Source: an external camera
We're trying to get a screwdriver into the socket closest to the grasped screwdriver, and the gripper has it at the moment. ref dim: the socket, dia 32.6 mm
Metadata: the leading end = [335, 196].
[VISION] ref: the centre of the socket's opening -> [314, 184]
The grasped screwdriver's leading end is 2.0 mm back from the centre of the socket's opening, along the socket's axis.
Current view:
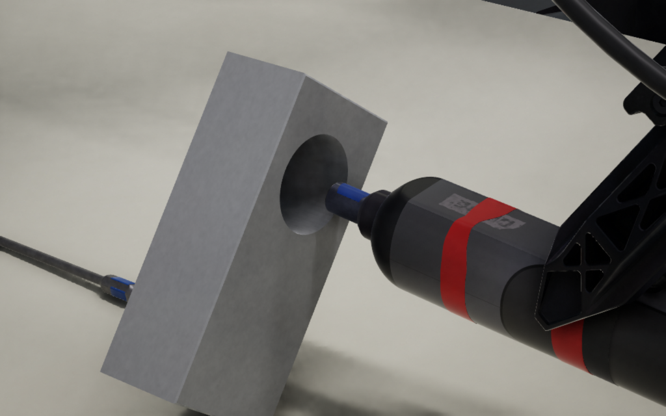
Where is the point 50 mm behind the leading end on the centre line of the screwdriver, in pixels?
[460, 250]
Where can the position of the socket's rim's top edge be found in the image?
[330, 135]
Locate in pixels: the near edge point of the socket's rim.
[283, 174]
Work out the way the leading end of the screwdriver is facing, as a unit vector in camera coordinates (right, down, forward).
[-0.76, -0.33, 0.56]
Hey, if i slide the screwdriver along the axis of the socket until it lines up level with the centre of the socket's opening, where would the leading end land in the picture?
[330, 195]
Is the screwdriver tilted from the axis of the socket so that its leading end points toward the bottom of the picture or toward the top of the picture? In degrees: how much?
Up, 4°
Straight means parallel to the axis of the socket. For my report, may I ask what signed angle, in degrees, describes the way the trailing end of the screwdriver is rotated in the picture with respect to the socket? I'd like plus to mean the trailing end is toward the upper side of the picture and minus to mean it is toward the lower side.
-4°
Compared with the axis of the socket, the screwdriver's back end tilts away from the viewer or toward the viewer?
Away
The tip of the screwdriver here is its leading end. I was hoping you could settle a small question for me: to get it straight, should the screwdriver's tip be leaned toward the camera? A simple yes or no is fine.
No
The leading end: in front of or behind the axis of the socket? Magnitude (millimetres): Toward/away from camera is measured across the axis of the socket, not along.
Behind, 9.5 mm
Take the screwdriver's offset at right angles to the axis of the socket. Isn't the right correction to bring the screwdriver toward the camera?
Yes
